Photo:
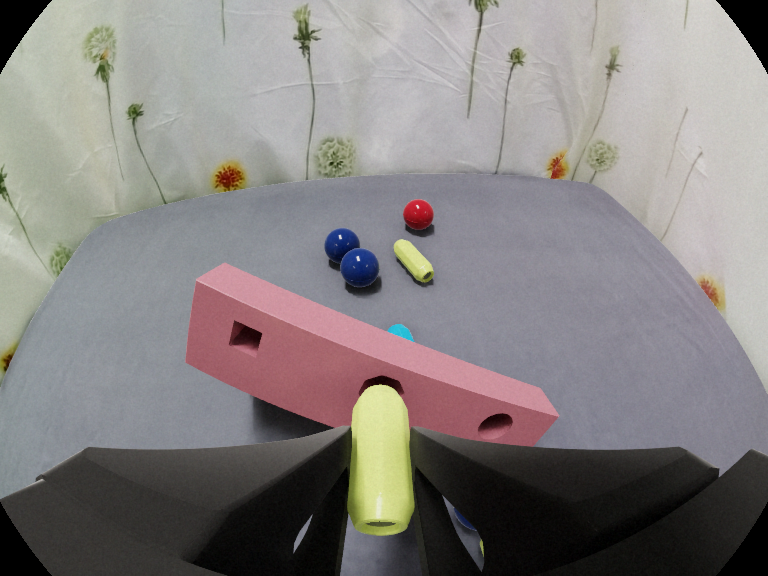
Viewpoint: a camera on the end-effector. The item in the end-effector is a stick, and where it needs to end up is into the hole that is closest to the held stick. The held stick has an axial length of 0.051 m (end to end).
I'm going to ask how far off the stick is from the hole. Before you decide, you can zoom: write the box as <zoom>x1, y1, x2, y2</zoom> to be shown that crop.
<zoom>210, 236, 550, 576</zoom>
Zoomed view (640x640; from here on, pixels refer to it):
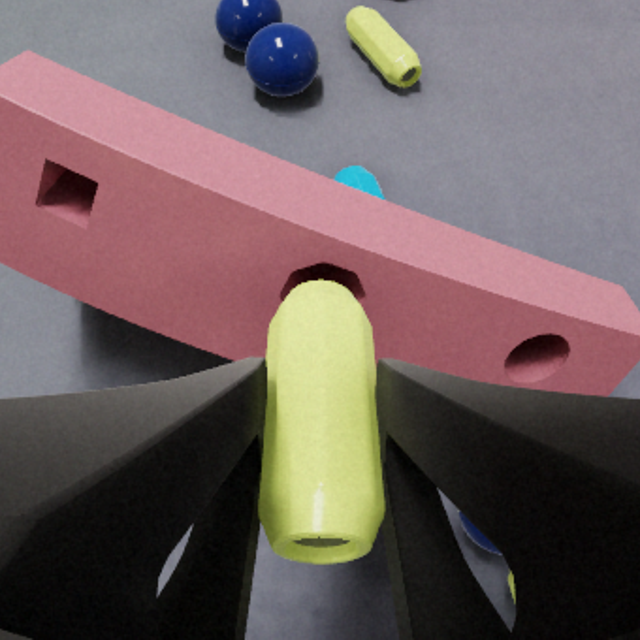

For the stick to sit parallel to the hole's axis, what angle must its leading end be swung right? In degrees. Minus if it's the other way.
0.0

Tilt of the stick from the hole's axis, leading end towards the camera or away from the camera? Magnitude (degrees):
Towards, 4.7 deg

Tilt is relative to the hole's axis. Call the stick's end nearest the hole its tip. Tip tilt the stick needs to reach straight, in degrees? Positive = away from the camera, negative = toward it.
+4.7°

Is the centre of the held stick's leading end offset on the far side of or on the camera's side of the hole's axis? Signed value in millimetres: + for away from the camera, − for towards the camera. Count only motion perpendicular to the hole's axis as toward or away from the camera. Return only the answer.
-11.0

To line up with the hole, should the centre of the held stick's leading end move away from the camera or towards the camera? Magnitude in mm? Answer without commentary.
Away, 11.0 mm
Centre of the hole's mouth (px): (323, 297)
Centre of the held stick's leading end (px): (320, 304)
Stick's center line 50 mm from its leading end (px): (321, 541)
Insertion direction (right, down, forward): [-0.01, -0.33, 0.94]
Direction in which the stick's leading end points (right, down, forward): [-0.01, -0.40, 0.91]
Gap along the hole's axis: 15.8 mm
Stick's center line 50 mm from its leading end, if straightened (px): (320, 530)
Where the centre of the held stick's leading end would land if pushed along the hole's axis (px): (320, 258)
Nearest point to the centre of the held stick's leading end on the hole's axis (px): (323, 343)
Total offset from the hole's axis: 11.0 mm
